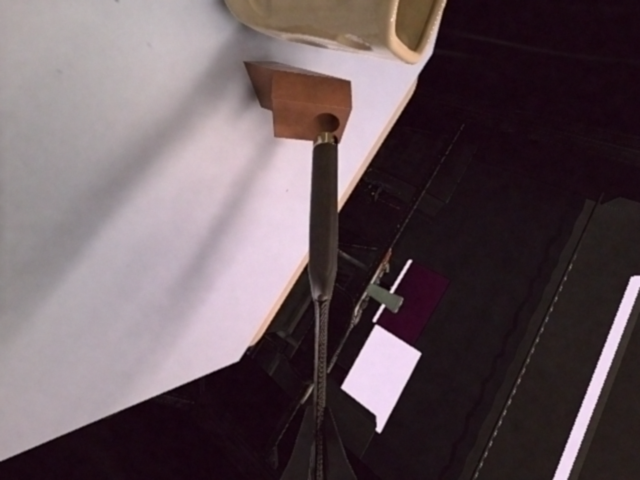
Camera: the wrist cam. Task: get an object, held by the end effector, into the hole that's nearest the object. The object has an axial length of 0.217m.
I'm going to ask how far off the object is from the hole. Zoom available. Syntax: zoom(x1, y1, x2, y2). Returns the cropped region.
zoom(230, 40, 400, 210)
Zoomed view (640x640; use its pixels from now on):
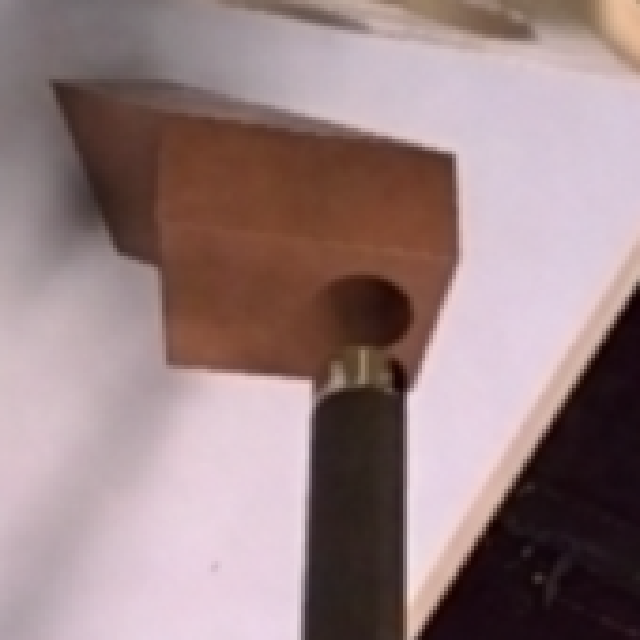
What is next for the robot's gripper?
It's lined up and straight, so push it straight in.
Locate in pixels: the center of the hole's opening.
(361, 316)
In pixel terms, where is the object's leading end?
(360, 373)
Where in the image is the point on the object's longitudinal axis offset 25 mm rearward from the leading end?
(360, 489)
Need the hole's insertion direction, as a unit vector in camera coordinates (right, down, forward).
[0.00, -0.97, 0.24]
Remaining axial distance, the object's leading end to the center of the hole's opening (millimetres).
13.2 mm
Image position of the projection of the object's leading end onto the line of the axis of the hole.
(361, 373)
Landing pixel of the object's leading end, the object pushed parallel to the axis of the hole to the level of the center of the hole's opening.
(360, 316)
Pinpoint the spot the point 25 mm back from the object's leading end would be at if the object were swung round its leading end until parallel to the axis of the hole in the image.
(361, 487)
